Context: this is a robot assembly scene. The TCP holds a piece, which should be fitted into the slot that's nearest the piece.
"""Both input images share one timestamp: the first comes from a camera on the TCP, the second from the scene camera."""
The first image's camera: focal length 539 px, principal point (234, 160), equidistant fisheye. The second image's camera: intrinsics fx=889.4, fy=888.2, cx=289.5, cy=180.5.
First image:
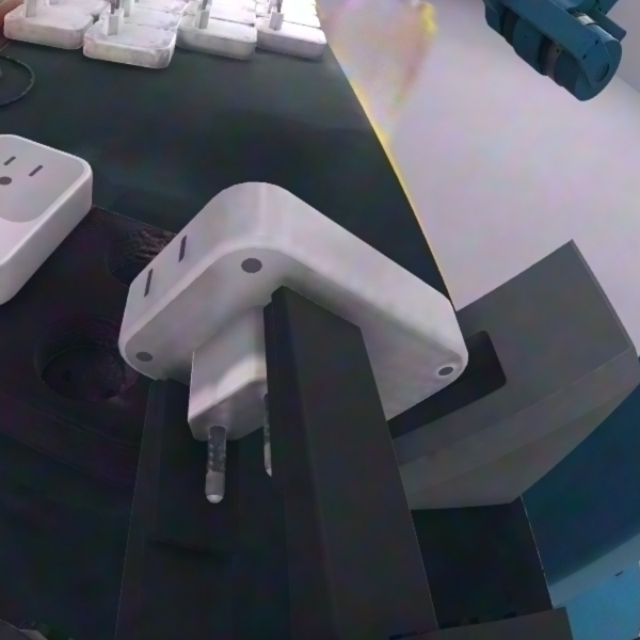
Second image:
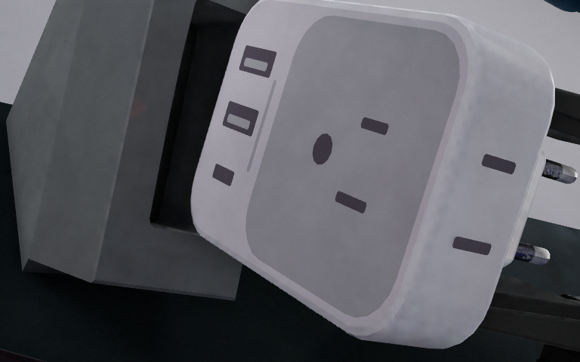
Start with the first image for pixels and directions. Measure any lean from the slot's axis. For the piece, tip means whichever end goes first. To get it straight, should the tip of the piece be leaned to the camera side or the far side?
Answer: Lean it 11° to the far side.
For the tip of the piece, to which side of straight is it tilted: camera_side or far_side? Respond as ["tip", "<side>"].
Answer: ["tip", "camera_side"]
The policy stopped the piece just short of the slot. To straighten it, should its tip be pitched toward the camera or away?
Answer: Its tip should be pitched away from the camera.
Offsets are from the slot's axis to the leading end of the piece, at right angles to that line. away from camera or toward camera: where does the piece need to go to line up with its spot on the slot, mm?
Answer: away from camera, 2 mm
